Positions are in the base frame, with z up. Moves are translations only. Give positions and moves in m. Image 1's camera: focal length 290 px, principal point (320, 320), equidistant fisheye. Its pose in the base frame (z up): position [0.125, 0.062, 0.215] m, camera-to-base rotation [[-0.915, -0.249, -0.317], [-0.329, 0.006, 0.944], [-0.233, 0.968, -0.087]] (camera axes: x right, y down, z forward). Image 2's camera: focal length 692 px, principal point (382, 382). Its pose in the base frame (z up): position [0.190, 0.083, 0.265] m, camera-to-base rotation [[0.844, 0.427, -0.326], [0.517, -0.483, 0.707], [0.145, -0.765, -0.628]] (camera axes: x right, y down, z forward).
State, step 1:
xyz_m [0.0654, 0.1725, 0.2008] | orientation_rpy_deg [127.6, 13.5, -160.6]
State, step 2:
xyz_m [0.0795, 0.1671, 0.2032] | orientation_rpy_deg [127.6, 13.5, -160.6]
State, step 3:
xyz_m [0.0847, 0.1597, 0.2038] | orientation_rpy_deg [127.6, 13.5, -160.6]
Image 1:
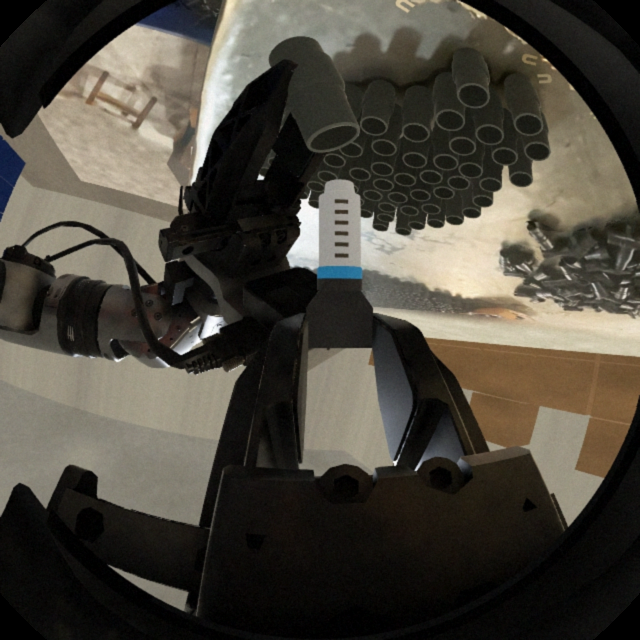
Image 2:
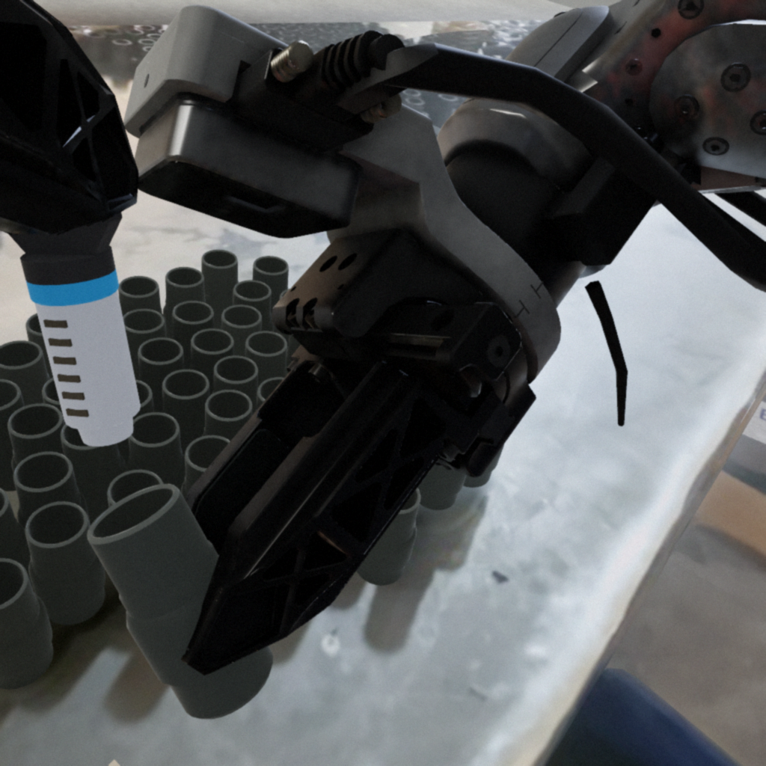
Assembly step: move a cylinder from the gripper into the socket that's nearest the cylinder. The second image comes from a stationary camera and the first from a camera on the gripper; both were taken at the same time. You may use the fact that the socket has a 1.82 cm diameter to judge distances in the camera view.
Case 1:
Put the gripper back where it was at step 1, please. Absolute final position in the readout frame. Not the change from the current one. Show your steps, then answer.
Now at [0.0847, 0.1597, 0.2038]
Move by [-0.0193, 0.0128, -0.0030]
x: 0.0847 - 0.0193 = 0.0654
y: 0.1597 + 0.0128 = 0.1725
z: 0.2038 - 0.0030 = 0.2008
Answer: [0.0654, 0.1725, 0.2008]

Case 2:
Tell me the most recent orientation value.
[127.6, 13.5, -160.6]

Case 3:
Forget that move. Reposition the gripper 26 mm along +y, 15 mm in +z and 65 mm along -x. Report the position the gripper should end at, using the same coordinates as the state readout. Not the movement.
[0.0197, 0.1857, 0.2188]

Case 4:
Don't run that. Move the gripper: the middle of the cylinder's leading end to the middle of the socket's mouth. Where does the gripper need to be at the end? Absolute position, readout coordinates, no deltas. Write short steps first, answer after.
Now at [0.0847, 0.1597, 0.2038]
Move by [0.0068, -0.0017, -0.0172]
x: 0.0847 + 0.0068 = 0.0915
y: 0.1597 - 0.0017 = 0.1580
z: 0.2038 - 0.0172 = 0.1866
Answer: [0.0915, 0.1580, 0.1866]
